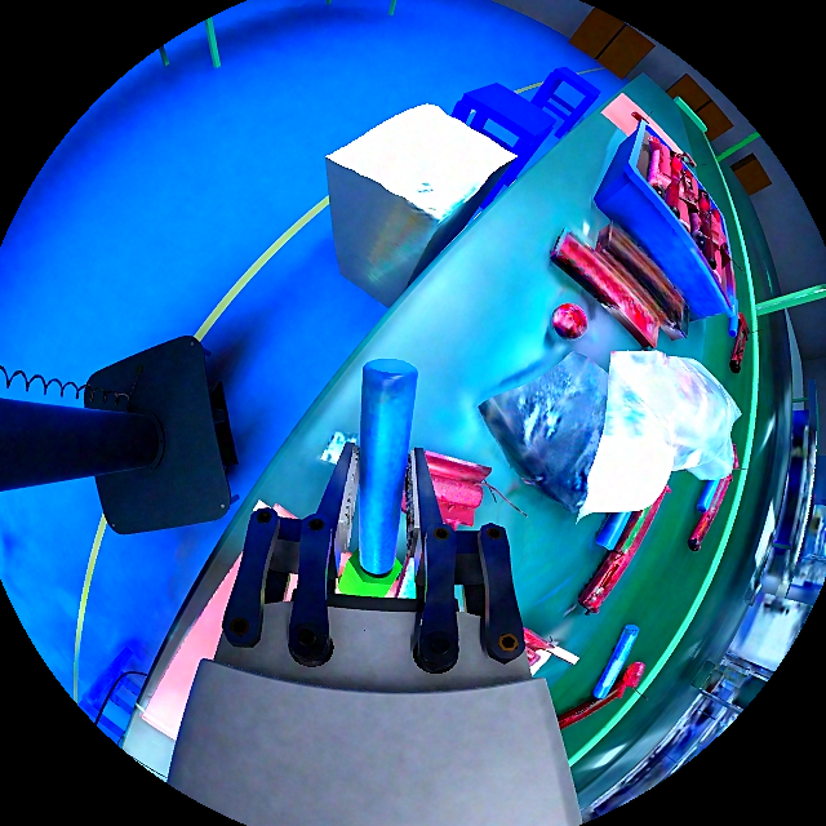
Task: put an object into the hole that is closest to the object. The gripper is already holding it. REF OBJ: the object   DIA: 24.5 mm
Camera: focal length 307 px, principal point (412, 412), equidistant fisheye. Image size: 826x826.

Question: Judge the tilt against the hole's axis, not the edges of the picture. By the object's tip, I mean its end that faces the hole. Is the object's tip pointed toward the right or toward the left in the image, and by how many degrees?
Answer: Toward the right, 12.7°
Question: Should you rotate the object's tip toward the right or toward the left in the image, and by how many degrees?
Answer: Toward the left, 12.7°
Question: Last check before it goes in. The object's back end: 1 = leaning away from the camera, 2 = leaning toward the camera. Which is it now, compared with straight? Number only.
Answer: 2
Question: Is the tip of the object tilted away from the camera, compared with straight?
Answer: Yes
